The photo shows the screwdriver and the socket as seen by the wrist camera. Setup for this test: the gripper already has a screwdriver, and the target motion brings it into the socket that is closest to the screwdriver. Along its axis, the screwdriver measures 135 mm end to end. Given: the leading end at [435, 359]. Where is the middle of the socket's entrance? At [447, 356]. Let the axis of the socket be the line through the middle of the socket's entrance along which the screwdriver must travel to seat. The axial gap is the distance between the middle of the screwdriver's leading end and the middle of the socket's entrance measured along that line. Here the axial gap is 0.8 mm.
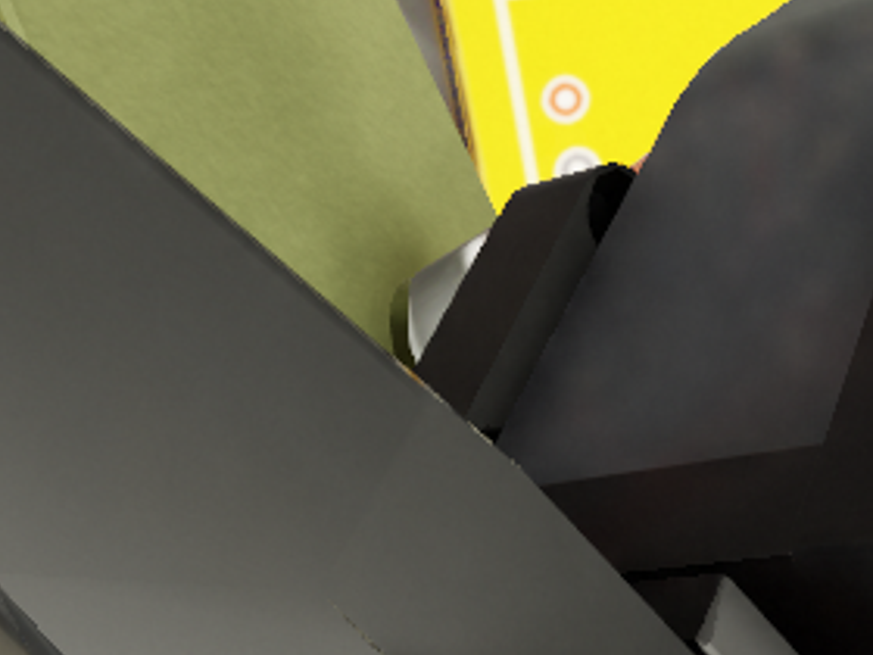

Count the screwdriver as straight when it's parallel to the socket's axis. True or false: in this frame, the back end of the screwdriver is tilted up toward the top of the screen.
True

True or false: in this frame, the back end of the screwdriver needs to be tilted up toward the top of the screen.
False

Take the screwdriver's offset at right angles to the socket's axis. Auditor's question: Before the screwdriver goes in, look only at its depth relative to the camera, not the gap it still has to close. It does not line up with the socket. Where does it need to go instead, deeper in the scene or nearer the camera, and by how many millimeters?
Deeper in the scene, 3 mm

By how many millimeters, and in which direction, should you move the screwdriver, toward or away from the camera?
3 mm away from the camera

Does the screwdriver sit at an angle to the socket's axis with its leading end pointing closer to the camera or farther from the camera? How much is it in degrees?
11 degrees closer

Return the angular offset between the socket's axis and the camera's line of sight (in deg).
57

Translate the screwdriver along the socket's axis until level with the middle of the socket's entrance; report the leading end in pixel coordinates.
[428, 363]

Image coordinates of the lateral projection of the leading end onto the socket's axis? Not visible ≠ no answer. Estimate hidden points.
[454, 352]
